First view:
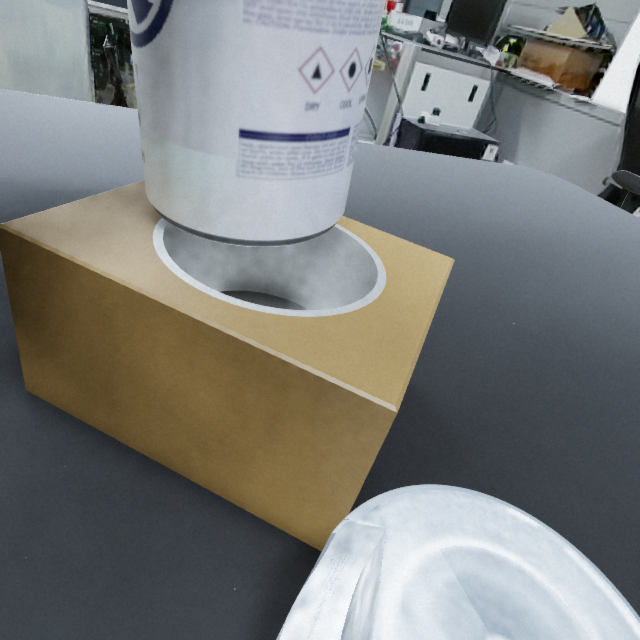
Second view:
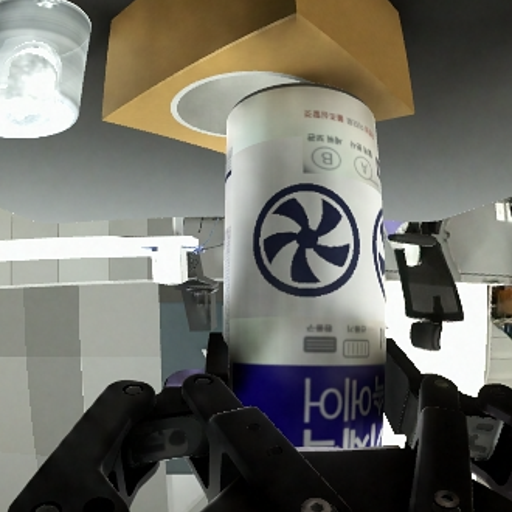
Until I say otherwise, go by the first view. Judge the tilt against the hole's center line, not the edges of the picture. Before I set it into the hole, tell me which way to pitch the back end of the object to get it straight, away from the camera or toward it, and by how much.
Away from the camera by 3.6°

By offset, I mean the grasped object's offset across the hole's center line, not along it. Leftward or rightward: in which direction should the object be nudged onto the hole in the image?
Rightward

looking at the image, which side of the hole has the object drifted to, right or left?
left

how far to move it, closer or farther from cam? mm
closer, 17.0 mm

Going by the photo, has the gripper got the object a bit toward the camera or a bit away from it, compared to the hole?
A bit away from the camera, 17.0 mm.

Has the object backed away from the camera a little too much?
Yes

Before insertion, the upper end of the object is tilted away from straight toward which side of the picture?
Left
